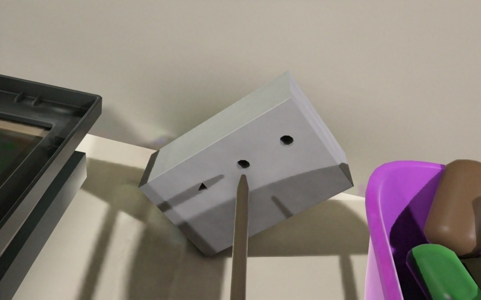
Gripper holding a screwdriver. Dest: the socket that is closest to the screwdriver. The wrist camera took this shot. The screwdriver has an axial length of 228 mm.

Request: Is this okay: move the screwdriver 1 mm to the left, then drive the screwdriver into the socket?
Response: No. Tilt the screwdriver's rear end 3° toward the viewer, pivoting on its leading end. Then make that move, and push it straight in.
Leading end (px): (243,176)
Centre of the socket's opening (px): (243,165)
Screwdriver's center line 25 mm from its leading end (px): (241,214)
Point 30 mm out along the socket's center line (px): (239,206)
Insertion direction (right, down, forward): [0.05, -0.53, 0.85]
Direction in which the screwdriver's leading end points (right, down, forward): [0.03, -0.58, 0.82]
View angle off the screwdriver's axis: 39°
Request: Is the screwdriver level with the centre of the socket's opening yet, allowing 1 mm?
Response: No
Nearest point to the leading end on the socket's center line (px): (242,176)
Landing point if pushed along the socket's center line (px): (244,165)
